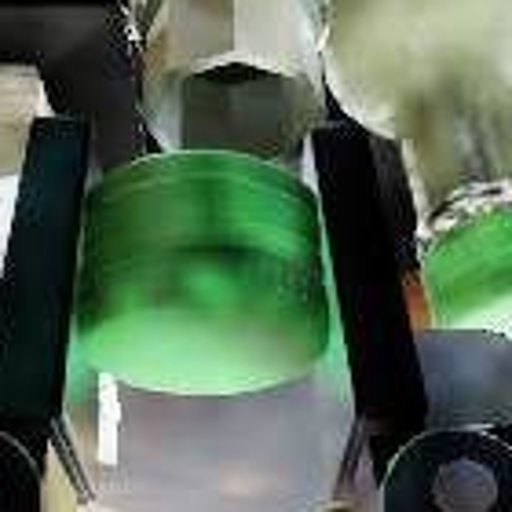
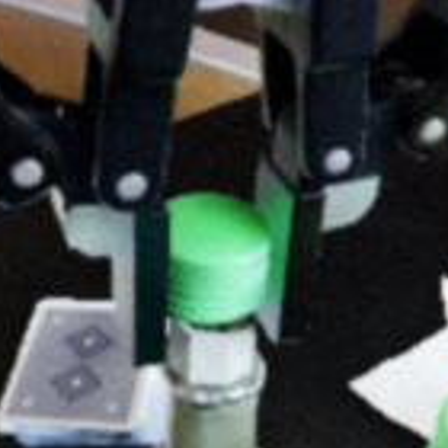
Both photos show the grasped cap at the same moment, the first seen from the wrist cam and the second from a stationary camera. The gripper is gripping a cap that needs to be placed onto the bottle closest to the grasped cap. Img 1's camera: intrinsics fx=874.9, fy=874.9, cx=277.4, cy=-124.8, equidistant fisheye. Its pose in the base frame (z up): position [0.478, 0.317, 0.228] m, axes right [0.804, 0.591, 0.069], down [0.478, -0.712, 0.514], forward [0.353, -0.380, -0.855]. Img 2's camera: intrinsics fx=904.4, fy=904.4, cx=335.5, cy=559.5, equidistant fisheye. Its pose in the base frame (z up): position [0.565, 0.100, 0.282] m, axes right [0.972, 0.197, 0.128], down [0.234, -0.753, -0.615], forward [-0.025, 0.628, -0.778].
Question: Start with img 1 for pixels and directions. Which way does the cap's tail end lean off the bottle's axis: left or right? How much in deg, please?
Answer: 0 degrees
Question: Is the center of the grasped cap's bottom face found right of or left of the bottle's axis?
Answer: Left
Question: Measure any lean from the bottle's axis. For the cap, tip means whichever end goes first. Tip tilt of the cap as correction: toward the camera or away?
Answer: As correction, the tip should be tilted 5° away from the camera.
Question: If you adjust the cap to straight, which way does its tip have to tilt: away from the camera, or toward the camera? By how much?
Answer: Away from the camera, 5 degrees
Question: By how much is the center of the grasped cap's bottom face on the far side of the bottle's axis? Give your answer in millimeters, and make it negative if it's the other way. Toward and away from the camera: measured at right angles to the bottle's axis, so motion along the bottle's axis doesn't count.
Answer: 4.5
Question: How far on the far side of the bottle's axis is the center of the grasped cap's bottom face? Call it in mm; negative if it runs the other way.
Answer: 4.5
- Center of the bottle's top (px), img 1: (235, 118)
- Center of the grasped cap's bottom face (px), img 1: (201, 210)
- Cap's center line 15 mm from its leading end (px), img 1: (202, 336)
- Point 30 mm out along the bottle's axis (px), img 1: (247, 357)
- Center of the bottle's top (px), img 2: (214, 309)
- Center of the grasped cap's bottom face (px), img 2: (204, 289)
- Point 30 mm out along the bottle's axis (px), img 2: (220, 193)
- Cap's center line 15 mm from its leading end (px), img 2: (208, 232)
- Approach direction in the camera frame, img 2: [-0.13, 0.62, 0.78]
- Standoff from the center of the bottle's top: 9.4 mm
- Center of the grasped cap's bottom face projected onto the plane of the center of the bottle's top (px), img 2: (202, 324)
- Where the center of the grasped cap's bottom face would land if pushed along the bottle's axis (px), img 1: (200, 145)
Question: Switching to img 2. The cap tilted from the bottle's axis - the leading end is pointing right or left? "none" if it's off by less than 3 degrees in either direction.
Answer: none
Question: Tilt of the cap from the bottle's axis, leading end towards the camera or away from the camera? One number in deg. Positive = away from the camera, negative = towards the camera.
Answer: 5
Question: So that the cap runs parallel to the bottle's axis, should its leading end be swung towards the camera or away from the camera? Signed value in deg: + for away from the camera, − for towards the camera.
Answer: -5
